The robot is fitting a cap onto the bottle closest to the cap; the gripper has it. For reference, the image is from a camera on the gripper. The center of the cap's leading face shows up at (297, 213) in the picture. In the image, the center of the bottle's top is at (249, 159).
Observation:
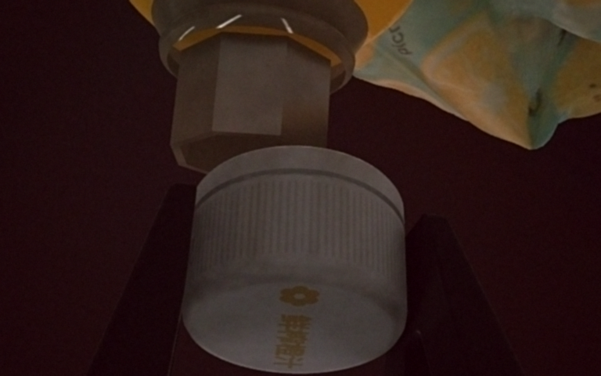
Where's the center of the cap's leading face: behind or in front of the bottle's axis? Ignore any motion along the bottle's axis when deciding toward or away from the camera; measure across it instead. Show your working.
Leading end at (297, 213), bottle at (249, 159)
Gap along the axis ≈ 9.8 mm
Pushed straight on, it lands at (301, 150)
Its miss has a component of 12.8 px toward the viewer
Scale that way ≈ 2.1 px/mm
Offset = 12.8 / 2.1 = 6.1 mm
So: in front

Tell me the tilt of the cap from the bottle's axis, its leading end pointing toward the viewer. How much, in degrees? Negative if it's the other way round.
-21

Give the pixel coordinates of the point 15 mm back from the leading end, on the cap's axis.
(294, 303)

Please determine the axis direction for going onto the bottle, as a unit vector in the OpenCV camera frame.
[0.06, -0.96, 0.29]

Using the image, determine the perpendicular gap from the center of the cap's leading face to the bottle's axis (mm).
10.0 mm
